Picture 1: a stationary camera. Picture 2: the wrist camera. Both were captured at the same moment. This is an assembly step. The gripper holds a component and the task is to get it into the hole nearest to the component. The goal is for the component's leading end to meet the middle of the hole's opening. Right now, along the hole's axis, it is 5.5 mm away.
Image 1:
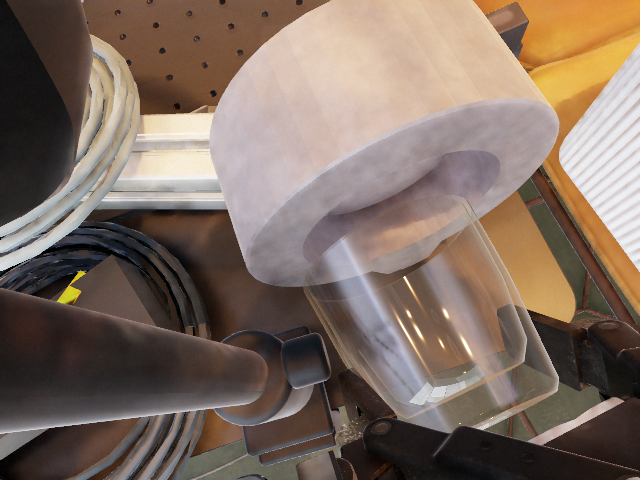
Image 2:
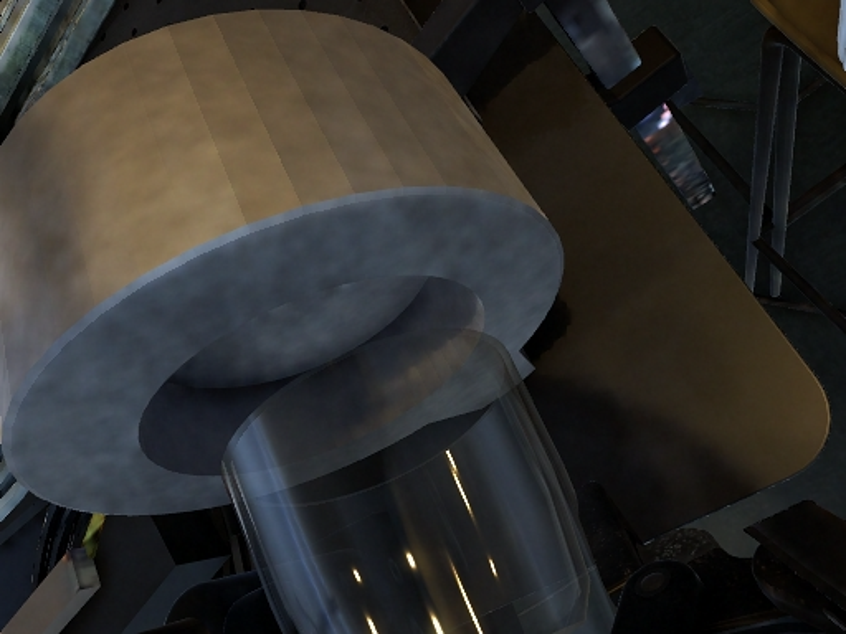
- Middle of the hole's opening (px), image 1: x=400, y=217
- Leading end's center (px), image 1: x=388, y=255
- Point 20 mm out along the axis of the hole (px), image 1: x=423, y=264
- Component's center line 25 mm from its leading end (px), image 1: x=417, y=307
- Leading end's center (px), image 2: x=377, y=428
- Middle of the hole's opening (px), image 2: x=328, y=389
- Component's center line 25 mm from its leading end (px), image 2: x=416, y=519
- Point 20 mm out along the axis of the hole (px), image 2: x=362, y=470
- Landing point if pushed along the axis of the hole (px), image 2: x=369, y=409
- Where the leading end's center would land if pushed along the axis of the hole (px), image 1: x=382, y=244
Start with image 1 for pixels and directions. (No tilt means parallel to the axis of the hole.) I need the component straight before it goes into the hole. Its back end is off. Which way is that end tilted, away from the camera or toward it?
Toward the camera.
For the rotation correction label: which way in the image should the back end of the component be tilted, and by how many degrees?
Left, 4°
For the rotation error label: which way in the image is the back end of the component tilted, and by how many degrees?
Right, 4°
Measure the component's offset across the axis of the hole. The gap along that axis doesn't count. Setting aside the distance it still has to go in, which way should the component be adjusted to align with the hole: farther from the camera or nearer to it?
Nearer
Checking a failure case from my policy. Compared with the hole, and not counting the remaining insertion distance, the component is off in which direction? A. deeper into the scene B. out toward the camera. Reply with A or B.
A
